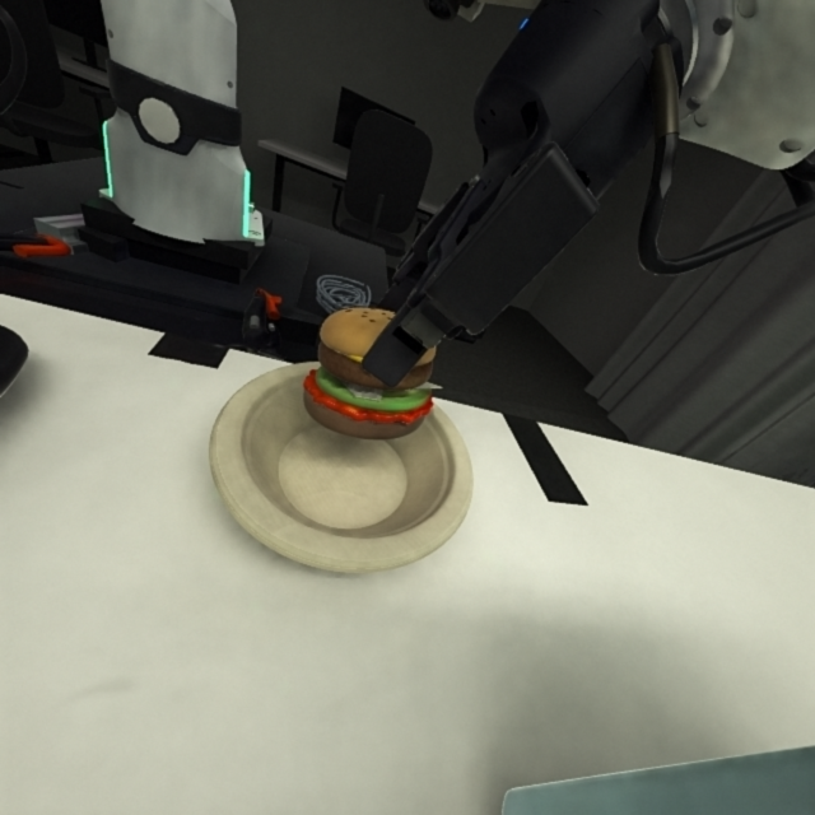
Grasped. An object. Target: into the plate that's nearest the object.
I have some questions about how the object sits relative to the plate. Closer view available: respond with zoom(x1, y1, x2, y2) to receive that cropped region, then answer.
zoom(50, 220, 510, 680)
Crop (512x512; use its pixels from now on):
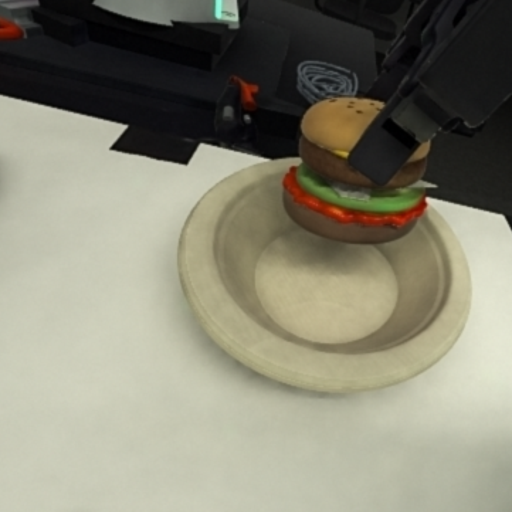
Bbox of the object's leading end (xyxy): [286, 188, 411, 247]
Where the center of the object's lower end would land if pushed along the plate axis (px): (346, 225)
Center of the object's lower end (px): (351, 213)
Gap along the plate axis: 10 mm
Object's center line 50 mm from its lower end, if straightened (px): (376, 138)

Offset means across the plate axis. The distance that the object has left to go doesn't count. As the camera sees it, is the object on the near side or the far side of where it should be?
the far side

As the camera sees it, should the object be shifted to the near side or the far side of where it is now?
the near side
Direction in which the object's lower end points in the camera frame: [-0.19, 0.89, 0.41]
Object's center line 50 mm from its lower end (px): (364, 127)

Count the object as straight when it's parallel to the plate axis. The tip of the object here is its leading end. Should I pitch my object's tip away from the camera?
Yes.

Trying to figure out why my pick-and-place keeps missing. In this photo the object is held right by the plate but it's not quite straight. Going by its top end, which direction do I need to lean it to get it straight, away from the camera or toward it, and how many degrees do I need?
Toward the camera, 12°

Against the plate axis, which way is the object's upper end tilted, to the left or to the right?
Left

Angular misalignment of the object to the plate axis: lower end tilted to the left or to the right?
Right
